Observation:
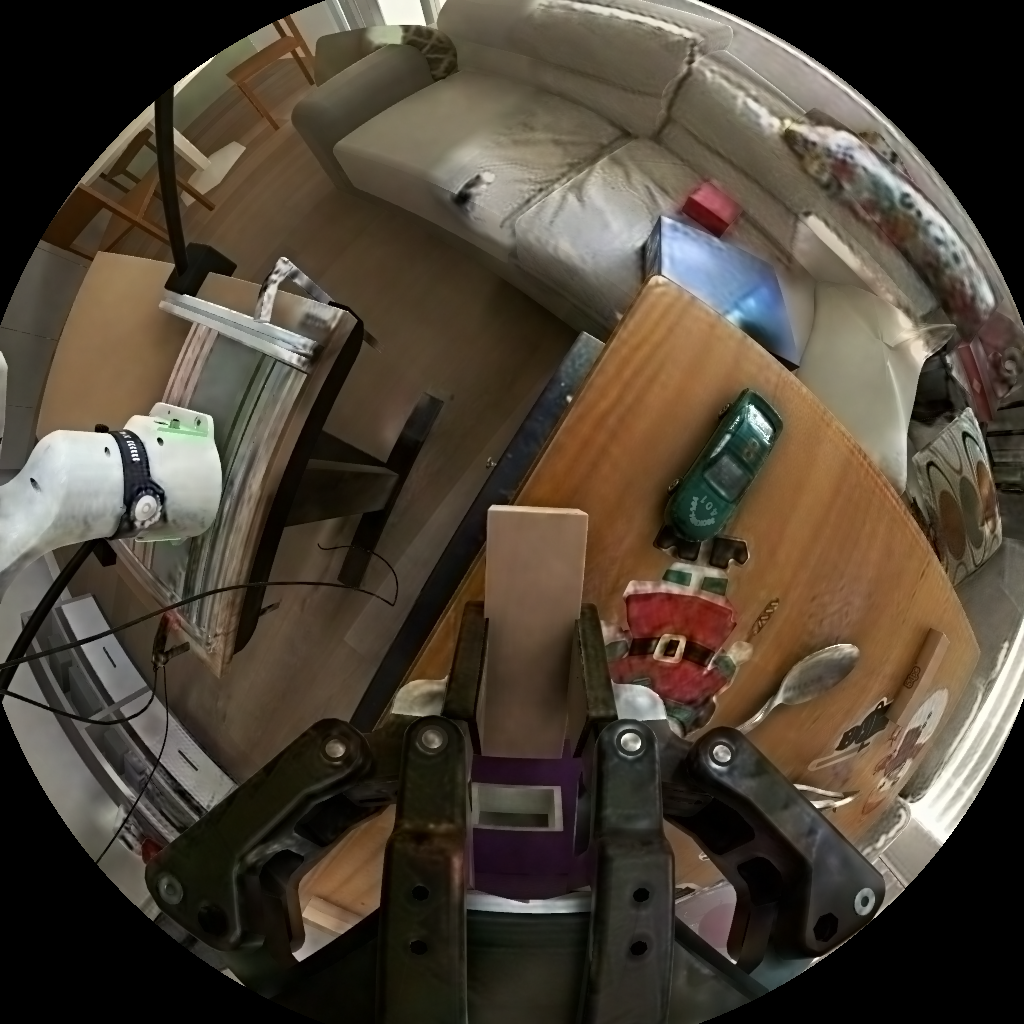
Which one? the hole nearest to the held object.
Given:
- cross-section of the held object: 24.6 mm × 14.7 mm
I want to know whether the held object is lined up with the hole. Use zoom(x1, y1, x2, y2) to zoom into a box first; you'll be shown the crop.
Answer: zoom(220, 460, 650, 890)
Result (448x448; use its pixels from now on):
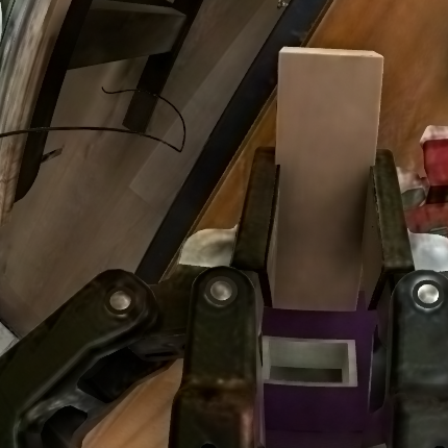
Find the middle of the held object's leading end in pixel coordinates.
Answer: (314, 295)
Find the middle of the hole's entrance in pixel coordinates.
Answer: (307, 361)
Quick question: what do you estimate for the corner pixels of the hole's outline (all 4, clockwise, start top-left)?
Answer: (269, 339), (347, 343), (349, 382), (264, 379)
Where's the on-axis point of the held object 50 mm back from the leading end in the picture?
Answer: (324, 147)
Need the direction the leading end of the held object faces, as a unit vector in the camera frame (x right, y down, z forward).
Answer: [-0.05, 0.99, 0.10]
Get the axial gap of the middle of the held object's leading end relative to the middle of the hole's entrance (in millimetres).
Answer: 18.0 mm
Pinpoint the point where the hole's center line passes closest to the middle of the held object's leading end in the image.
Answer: (310, 333)
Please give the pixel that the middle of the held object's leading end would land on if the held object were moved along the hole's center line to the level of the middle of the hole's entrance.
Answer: (311, 326)
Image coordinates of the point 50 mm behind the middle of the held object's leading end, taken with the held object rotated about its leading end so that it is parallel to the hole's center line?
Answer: (323, 163)
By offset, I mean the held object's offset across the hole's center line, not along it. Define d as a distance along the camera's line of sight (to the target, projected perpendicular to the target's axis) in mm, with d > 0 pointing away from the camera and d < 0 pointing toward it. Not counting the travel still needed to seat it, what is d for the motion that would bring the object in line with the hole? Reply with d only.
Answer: -14.6
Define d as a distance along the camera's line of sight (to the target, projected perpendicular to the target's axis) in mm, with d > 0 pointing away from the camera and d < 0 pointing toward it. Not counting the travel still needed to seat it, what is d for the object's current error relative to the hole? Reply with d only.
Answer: 14.6
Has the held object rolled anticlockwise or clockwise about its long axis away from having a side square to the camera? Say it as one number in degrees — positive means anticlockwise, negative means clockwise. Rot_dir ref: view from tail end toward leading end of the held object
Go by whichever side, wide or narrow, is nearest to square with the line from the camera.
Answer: +3
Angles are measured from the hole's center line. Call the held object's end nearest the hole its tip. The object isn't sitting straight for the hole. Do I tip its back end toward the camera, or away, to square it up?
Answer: Toward
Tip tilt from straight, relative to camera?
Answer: 11° toward the camera.
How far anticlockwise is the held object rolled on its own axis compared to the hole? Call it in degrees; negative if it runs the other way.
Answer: +1
